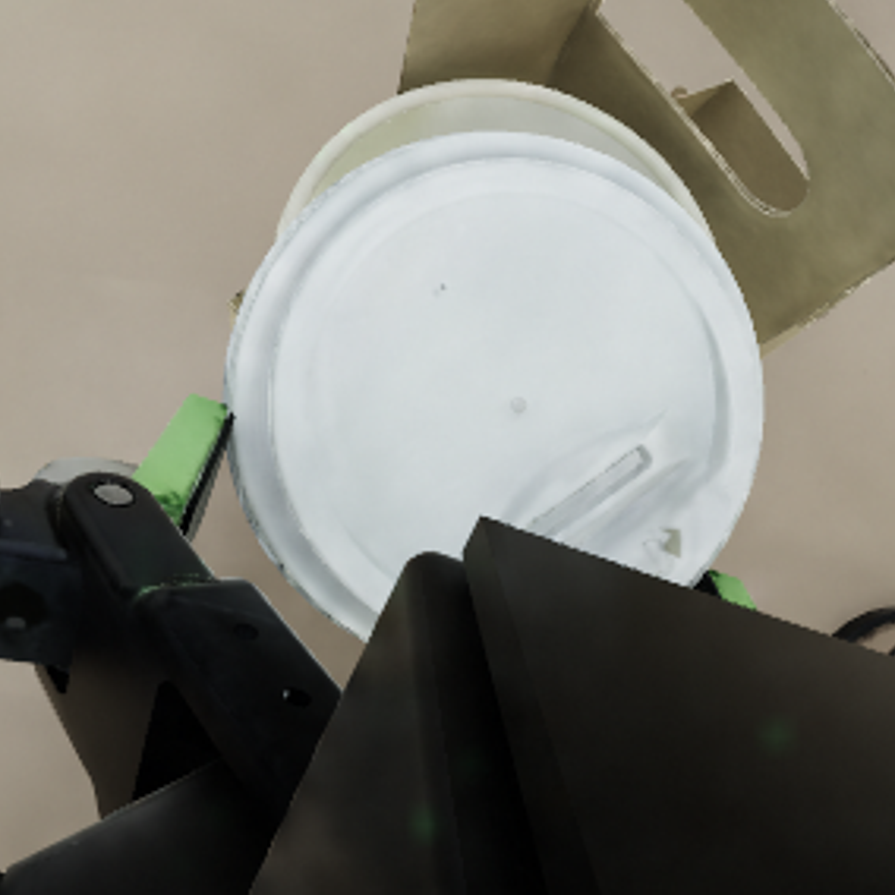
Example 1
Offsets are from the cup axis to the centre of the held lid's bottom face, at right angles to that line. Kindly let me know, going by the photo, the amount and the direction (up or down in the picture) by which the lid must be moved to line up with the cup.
Up, 24.6 mm
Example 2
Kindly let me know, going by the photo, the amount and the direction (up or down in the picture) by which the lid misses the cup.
Down, 24.6 mm
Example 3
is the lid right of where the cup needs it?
no
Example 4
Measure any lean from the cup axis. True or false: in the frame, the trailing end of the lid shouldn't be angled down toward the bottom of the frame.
True
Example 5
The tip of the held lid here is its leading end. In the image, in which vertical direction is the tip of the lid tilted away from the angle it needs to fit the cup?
Up
